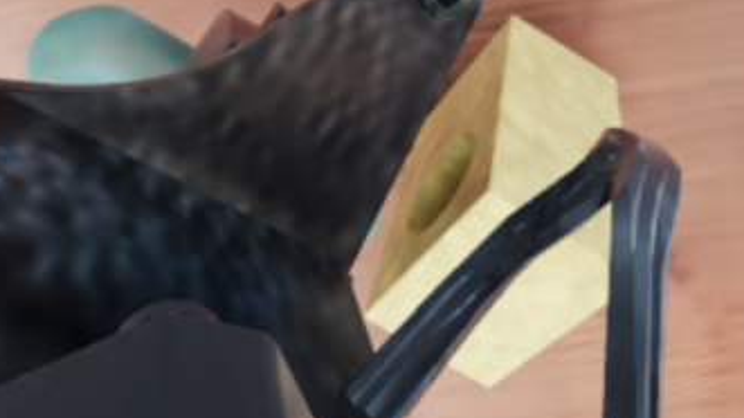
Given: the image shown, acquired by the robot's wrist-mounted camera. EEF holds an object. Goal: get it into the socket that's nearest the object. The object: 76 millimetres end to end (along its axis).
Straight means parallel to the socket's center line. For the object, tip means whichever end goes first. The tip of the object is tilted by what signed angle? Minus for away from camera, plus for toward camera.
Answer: -10°
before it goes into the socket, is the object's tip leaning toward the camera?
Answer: no
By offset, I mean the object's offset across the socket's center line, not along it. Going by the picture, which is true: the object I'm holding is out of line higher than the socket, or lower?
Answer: lower
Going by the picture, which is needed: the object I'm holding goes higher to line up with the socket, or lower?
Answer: higher
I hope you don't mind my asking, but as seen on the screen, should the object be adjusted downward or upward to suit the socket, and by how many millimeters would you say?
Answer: Upward, 15.7 mm
